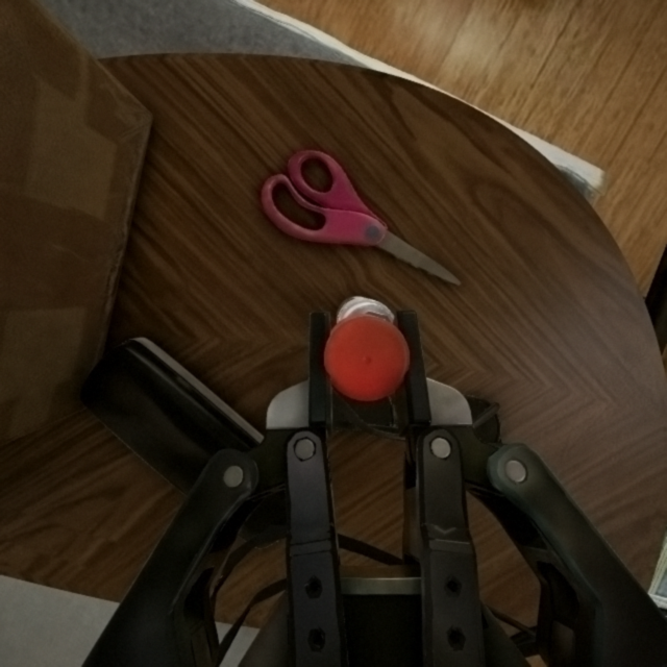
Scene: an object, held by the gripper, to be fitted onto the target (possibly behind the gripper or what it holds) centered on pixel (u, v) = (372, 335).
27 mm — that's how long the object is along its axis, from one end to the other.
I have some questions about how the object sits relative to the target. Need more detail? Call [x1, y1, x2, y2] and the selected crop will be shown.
[290, 280, 440, 430]
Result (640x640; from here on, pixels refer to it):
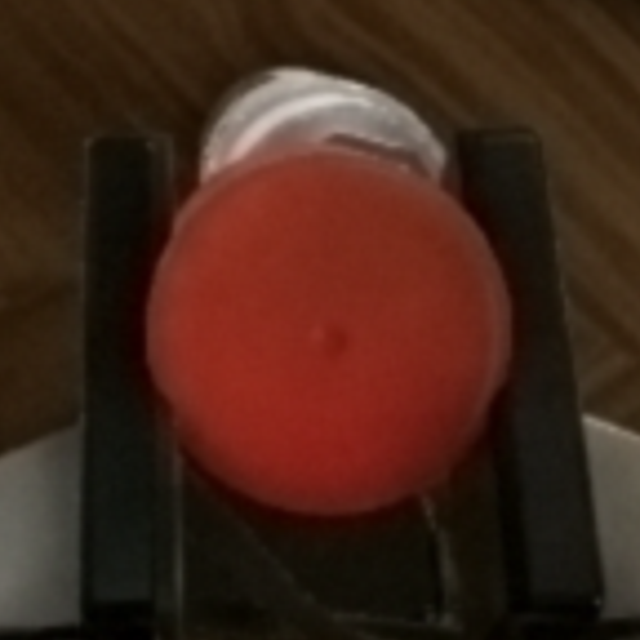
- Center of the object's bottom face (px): (306, 293)
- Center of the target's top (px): (351, 236)
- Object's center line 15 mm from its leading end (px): (318, 316)
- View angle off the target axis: 10 degrees
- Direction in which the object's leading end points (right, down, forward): [0.01, -0.08, 1.00]
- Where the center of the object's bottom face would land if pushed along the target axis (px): (303, 287)

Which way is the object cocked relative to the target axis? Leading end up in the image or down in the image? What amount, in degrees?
3 degrees down

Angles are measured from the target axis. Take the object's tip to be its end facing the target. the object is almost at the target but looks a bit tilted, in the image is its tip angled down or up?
its tip is angled down.

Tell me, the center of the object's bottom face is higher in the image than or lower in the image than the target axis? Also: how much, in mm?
4.6 mm lower

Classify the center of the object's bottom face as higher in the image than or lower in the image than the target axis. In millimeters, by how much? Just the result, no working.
4.6 mm lower

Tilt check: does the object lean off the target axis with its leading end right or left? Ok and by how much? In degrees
1 degree right
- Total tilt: 3 degrees
